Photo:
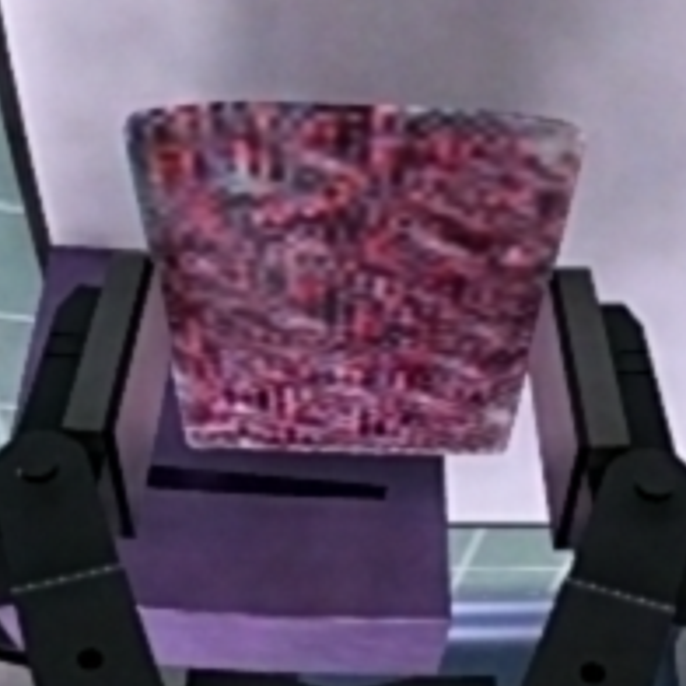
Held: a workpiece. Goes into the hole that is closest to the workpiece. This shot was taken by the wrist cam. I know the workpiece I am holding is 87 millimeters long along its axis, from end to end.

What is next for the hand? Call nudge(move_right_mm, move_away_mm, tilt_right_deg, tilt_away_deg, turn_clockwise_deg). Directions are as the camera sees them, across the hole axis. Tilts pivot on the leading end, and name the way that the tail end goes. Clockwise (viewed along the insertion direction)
nudge(-21.9, 4.1, 1, 0, 0)
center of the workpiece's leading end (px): (347, 451)
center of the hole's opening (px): (230, 481)
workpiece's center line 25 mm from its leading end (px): (348, 379)
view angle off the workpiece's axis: 27.7 deg
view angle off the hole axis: 26.4 deg
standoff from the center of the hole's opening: 19.2 mm
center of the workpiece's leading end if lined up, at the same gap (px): (224, 435)
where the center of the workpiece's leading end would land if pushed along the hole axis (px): (345, 496)
